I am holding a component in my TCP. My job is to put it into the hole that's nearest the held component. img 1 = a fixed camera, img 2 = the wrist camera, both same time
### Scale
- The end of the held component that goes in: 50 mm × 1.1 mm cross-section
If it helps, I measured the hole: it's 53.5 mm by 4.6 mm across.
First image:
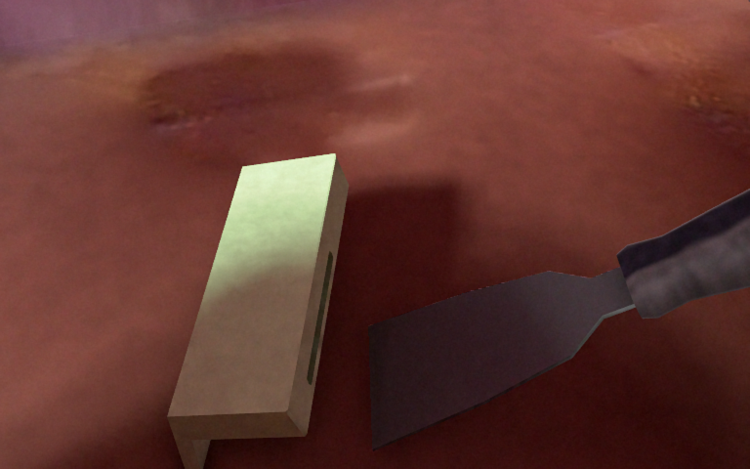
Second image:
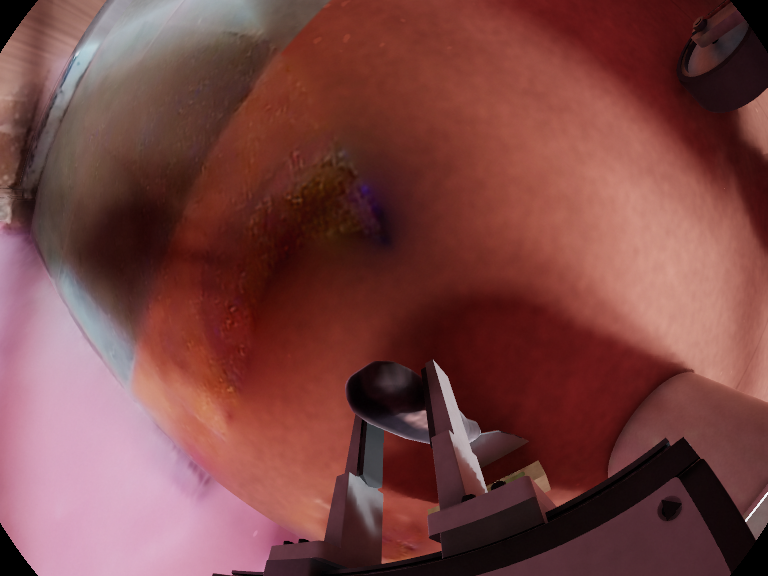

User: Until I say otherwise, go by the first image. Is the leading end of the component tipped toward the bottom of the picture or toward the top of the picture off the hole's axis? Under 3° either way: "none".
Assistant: down
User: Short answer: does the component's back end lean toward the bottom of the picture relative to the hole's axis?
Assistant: no
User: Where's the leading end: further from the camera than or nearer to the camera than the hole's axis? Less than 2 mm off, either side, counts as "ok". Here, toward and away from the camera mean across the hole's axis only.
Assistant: further
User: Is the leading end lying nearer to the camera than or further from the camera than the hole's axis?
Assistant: further
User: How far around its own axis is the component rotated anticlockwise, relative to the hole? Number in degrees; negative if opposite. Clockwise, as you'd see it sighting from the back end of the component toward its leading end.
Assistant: -1
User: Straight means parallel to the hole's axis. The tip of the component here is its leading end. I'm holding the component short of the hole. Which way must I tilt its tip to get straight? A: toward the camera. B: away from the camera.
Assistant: A
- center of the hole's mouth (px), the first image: (320, 313)
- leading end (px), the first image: (370, 384)
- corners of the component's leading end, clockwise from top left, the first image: (368, 326), (369, 327), (373, 450), (372, 449)
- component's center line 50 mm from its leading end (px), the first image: (503, 333)
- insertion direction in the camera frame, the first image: [-0.96, 0.10, 0.28]
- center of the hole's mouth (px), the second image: (497, 486)
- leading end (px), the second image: (504, 455)
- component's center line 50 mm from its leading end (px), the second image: (485, 446)
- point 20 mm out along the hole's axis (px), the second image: (491, 478)
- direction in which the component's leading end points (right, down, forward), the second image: [0.59, 0.57, 0.58]
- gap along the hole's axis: 14.1 mm
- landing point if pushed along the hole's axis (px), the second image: (507, 461)
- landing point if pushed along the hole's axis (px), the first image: (331, 386)
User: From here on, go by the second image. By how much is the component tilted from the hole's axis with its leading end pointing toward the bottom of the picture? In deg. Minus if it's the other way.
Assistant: -17
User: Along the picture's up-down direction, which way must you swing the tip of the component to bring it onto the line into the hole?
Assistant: Downward
